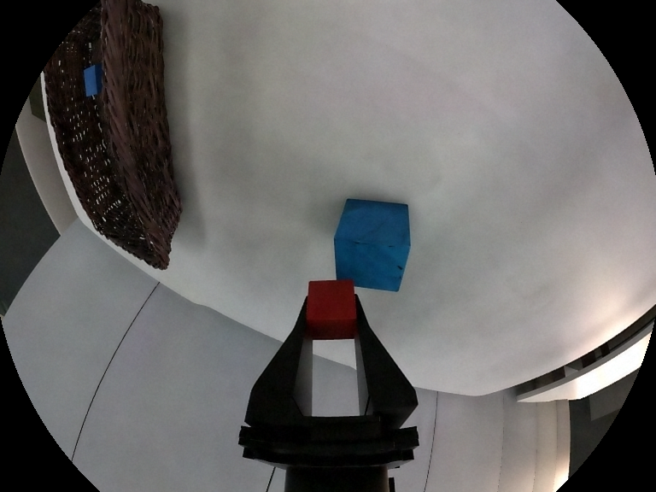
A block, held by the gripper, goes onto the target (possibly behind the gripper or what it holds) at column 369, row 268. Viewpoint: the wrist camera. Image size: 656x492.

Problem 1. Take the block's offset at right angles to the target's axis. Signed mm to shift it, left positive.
-22 mm
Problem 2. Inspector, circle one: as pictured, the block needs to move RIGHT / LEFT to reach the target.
Right
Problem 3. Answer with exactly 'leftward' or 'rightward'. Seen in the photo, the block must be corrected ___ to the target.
rightward
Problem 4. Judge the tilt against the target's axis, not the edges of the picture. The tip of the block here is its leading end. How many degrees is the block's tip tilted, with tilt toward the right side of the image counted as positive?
-14°
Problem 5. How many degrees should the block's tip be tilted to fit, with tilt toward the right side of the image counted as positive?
14°
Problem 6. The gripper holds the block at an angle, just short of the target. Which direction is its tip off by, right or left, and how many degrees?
Left, 14 degrees
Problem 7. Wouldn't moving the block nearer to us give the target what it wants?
Yes
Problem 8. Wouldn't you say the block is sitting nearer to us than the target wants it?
No
